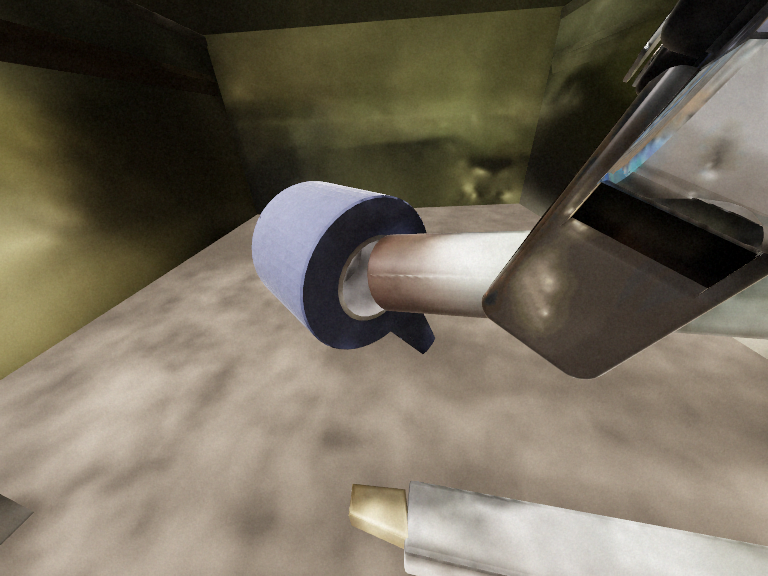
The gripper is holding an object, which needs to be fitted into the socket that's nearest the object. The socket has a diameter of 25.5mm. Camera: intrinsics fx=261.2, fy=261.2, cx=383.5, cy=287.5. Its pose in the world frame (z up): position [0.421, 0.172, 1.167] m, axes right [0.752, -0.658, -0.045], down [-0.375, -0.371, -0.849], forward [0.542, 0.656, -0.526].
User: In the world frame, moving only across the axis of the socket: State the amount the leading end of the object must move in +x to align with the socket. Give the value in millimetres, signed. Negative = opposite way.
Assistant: -2.4
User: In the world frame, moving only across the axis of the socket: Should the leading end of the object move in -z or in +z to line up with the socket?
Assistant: -z
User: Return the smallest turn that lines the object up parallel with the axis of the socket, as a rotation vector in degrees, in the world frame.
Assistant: [14, 0, -12]
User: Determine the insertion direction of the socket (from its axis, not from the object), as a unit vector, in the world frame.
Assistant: [0.00, 1.00, 0.00]
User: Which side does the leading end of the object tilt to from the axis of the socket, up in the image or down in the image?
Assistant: down
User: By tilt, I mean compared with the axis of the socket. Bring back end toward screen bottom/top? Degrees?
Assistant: Toward screen bottom, 19°
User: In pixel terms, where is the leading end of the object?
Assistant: (392, 273)
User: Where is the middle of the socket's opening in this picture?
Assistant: (377, 279)
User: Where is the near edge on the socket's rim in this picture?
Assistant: (348, 265)
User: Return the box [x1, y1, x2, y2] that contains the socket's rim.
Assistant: [342, 239, 405, 316]
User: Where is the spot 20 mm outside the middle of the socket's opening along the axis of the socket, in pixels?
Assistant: (425, 306)
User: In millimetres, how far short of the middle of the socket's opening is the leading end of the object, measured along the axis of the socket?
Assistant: 4.5 mm
